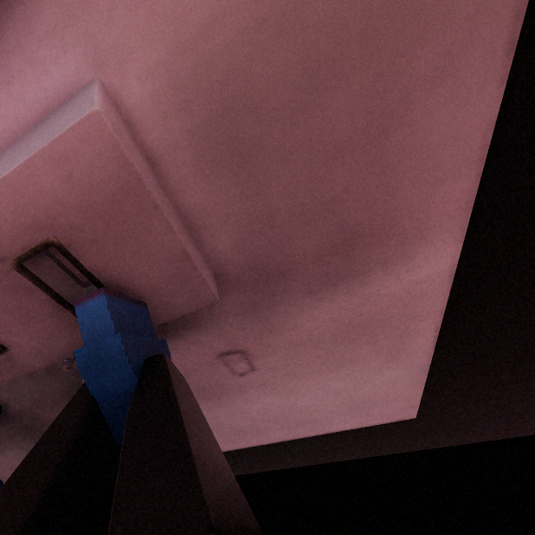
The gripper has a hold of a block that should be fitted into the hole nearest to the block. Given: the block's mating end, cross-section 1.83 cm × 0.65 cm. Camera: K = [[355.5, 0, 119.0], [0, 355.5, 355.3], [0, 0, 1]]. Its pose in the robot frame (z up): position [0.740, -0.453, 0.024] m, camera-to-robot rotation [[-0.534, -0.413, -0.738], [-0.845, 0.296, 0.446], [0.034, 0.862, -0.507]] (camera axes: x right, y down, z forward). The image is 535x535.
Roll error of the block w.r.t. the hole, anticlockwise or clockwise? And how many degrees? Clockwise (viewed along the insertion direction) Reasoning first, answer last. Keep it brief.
Across its leading end, its midline runs from [99, 308] to [127, 295]
Matched to the hole, that would run from [99, 308] to [127, 295]
So it's rolled about 0°
Final answer: 0°
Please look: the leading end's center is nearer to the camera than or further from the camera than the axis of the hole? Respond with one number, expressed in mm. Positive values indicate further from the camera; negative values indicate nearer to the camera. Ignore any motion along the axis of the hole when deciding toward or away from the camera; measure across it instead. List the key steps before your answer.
Leading end at [113, 302], hole at [69, 285]
Gap along the axis ≈ 7.6 mm
Pushed straight in, it lands at [112, 273]
Its miss has a component of 13.5 px nearer to the camera
Scale that way ≈ 3.29 px/mm
Offset = 13.5 / 3.29 = 4.1 mm
Final answer: -4.1
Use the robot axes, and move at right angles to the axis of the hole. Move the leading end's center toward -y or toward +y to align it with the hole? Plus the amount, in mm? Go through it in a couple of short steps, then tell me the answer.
Move to the right ≈ -8.9 mm, along [-0.60, -0.80, 0.00]
Move further from the camera ≈ 4.1 mm, along [-0.80, 0.60, 0.00]
y: -8.9 × -0.8 + 4.1 × 0.6 = 9.6 mm
Final answer: 9.6 mm +y
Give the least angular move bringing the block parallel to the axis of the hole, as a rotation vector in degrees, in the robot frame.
[0, 25, 0]
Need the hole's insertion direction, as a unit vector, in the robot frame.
[0.00, 0.00, -1.00]
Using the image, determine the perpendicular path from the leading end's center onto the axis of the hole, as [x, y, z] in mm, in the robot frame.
[2.0, 9.5, 0.0]
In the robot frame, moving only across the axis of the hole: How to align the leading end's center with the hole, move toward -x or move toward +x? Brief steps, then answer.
Move to the right ≈ -8.9 mm, along [-0.60, -0.80, 0.00]
Move further from the camera ≈ 4.1 mm, along [-0.80, 0.60, 0.00]
x: -8.9 × -0.6 + 4.1 × -0.8 = 2.1 mm
Final answer: +x
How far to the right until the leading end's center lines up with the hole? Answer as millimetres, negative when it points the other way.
-8.9
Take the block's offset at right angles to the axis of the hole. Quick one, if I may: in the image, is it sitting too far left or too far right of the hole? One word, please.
right
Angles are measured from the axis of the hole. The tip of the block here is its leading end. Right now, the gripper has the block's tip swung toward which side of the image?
Left
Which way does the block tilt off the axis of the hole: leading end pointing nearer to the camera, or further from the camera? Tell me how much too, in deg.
20° nearer
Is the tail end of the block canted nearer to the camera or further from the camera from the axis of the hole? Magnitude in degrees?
20° further
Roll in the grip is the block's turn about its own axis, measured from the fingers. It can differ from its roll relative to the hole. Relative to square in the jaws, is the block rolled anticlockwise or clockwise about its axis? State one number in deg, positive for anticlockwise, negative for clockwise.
1
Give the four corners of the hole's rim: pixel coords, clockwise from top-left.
[18, 264], [52, 245], [113, 303], [82, 316]
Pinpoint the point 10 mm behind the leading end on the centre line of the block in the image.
[126, 350]
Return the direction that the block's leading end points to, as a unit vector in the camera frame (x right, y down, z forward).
[-0.26, -0.95, 0.15]
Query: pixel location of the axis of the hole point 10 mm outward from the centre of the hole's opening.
[67, 323]
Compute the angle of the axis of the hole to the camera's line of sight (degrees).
48
